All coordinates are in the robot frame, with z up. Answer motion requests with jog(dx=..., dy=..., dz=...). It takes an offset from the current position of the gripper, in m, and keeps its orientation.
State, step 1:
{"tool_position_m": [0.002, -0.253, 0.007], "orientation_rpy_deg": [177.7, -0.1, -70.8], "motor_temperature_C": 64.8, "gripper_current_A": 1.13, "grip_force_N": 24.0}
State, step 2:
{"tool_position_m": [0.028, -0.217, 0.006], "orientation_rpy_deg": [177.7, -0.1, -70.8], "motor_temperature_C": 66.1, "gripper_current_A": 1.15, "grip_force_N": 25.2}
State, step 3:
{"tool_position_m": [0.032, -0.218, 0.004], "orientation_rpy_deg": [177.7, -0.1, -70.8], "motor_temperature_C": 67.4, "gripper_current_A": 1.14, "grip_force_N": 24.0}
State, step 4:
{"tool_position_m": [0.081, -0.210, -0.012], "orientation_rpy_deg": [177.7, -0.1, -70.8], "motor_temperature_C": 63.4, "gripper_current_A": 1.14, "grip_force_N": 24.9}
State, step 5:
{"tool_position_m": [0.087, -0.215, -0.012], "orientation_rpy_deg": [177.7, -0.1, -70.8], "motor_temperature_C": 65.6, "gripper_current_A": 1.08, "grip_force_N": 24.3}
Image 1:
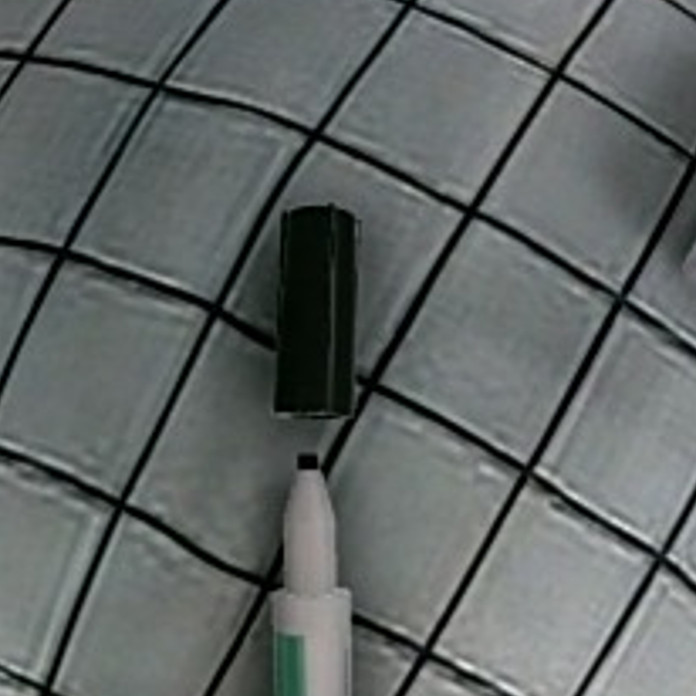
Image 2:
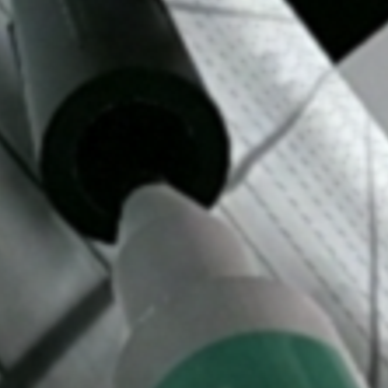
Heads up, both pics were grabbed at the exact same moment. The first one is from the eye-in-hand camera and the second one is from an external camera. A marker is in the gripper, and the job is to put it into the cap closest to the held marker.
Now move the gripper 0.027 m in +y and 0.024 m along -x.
jog(dx=-0.024, dy=0.027, dz=0.000)
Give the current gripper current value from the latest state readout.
1.08 A
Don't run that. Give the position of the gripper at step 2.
[0.028, -0.217, 0.006]
